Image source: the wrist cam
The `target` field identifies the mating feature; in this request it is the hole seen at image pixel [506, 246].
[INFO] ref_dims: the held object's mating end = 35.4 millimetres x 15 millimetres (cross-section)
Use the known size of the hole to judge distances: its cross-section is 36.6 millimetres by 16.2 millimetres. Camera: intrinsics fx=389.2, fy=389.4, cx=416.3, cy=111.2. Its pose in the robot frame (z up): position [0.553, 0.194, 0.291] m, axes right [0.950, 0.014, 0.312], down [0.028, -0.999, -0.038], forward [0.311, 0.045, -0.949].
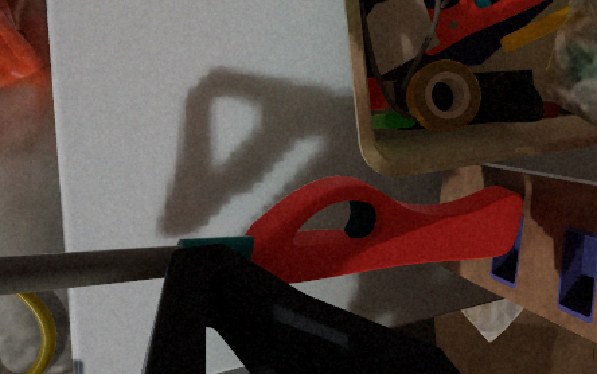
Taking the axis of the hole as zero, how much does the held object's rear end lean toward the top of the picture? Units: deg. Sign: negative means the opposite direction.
-1
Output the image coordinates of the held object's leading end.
(510,219)
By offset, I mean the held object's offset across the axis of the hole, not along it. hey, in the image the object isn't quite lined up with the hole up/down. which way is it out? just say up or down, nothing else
up
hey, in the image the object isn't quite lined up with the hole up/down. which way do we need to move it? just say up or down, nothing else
down
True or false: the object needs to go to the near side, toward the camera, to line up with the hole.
False
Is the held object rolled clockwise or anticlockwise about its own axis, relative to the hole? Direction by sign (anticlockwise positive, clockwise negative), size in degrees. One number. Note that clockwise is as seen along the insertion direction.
-7
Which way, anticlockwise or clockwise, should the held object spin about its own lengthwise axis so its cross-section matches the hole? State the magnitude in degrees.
Anticlockwise, 7 degrees
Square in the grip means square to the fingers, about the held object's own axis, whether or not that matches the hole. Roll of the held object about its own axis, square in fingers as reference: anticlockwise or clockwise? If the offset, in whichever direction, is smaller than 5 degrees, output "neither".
Anticlockwise
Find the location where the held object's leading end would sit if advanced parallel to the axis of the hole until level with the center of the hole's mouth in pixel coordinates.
(510,219)
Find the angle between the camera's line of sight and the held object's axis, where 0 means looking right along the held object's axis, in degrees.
36 degrees
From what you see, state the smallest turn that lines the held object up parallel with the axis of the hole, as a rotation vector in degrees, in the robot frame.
[0, 0, -1]
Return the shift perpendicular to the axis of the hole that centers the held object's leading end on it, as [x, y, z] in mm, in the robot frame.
[-2.2, -15.3, -0.8]
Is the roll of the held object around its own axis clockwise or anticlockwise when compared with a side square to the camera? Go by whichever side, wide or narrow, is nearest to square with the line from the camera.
Clockwise
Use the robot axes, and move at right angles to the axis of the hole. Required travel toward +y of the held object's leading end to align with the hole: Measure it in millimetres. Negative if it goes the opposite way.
-15.3
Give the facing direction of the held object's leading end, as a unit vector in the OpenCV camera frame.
[0.76, 0.14, 0.64]
